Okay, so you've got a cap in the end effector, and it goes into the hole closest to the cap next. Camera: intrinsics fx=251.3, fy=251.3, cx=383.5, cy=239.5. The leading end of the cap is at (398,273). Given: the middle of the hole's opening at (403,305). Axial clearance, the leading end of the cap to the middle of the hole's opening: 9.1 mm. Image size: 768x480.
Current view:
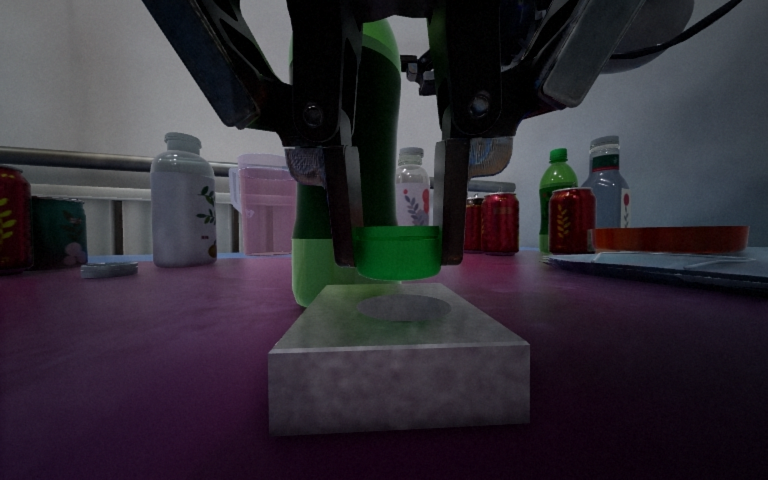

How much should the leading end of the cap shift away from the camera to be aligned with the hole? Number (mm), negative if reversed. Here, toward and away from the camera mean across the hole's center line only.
-7.0

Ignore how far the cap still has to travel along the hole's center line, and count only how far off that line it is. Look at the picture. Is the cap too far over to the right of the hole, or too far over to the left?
left

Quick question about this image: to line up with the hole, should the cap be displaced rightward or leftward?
It should be displaced rightward.
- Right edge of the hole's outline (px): (450,305)
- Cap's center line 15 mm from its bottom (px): (397,230)
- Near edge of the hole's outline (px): (404,321)
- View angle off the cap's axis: 80°
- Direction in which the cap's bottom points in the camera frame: [0.02, 1.00, 0.04]
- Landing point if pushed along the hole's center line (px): (398,299)
